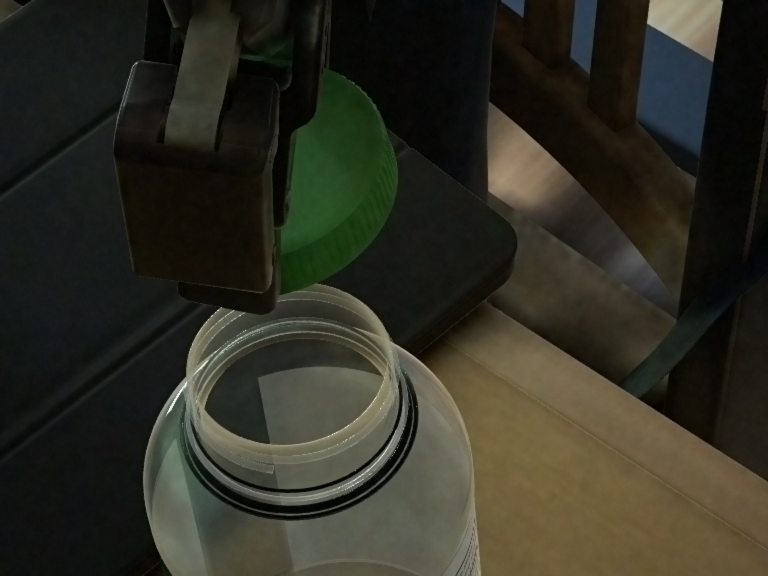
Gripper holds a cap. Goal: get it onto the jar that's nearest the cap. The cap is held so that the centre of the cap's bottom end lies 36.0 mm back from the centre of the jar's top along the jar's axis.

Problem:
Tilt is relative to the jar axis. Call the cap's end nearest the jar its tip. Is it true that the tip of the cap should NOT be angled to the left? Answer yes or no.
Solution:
no
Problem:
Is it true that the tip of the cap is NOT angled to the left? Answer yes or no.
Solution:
yes
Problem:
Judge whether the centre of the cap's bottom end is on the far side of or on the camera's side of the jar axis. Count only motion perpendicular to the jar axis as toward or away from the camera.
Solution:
Far side
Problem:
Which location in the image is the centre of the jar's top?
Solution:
(289, 363)
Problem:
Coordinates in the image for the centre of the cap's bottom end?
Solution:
(266, 190)
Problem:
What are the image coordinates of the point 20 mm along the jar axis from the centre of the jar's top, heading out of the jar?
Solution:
(280, 310)
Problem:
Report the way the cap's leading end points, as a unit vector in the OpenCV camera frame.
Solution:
[0.18, 0.59, 0.79]
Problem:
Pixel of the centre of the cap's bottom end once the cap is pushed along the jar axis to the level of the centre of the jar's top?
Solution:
(283, 289)
